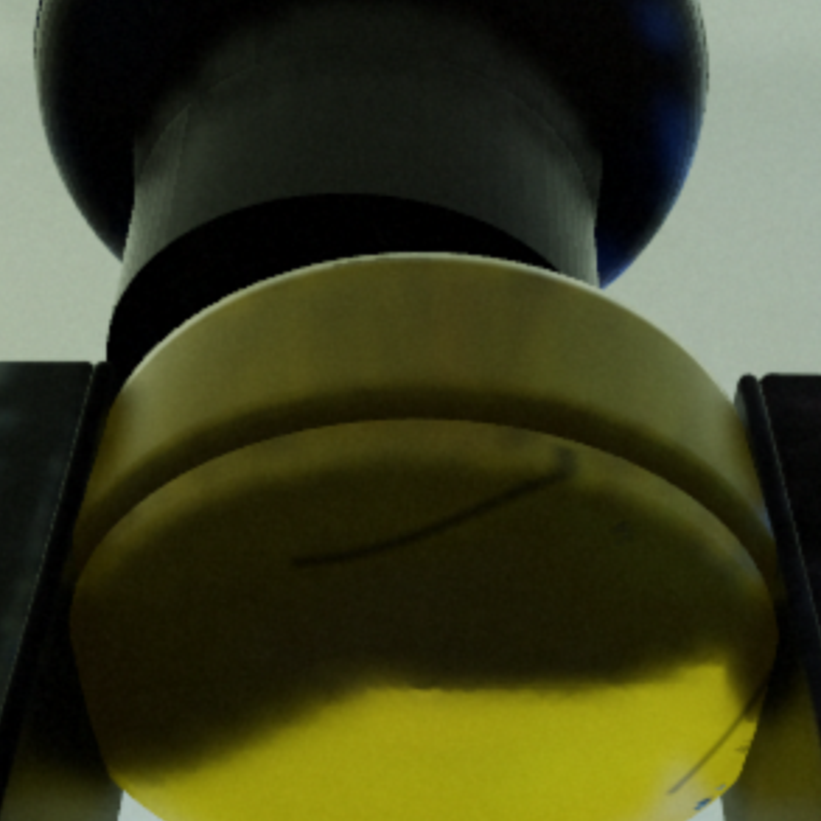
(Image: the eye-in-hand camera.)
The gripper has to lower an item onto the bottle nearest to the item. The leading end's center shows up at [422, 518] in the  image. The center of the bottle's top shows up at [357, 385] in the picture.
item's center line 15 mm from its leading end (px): [420, 720]
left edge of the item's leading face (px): [96, 508]
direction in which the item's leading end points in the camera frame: [0.02, -0.71, 0.70]
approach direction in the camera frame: [0.01, -0.79, 0.61]
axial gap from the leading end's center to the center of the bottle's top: 8.6 mm
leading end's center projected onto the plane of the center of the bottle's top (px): [423, 412]
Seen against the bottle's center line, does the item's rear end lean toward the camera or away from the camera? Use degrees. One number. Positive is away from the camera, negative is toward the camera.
-7
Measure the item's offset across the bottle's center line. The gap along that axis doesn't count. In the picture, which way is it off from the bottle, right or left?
right
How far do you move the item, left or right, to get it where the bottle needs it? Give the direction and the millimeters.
4.3 mm left
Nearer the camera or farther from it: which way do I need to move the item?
Nearer the camera.
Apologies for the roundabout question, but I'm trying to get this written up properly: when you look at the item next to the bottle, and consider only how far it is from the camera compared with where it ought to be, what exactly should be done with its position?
Move it closer to the camera
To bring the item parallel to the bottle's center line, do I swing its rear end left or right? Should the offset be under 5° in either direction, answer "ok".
ok
